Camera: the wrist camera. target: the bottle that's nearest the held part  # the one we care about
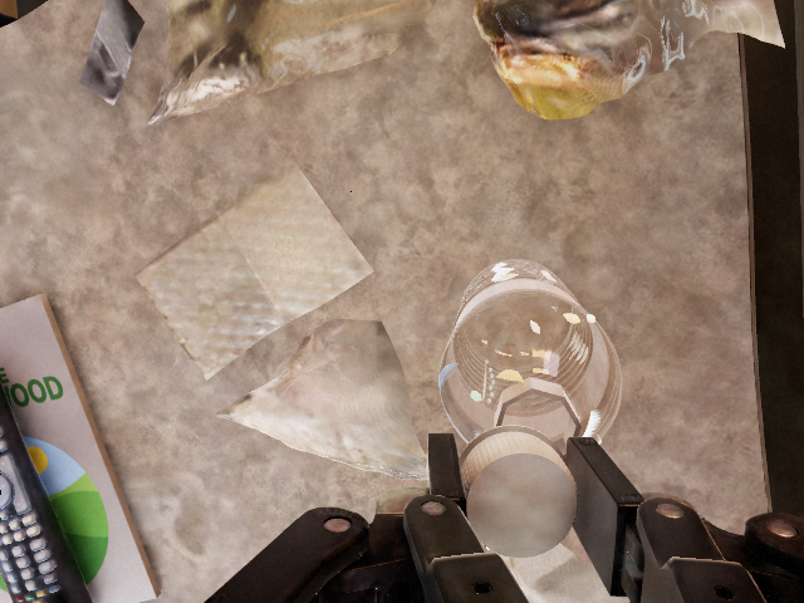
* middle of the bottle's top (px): [537, 429]
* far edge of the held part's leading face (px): [517, 533]
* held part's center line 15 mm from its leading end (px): [521, 505]
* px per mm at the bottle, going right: 3.6
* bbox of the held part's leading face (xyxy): [453, 424, 567, 533]
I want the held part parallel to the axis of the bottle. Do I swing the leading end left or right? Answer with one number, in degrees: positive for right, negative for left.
9
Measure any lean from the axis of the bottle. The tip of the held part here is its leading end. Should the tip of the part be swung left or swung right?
It should be swung right.
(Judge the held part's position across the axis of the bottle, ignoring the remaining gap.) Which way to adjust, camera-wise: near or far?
Near.
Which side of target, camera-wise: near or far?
Far.
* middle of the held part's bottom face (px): [510, 479]
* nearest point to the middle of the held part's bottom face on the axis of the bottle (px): [540, 448]
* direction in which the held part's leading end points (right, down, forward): [0.00, -0.12, 0.99]
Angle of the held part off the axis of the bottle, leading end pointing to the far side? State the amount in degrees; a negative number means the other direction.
1
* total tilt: 9°
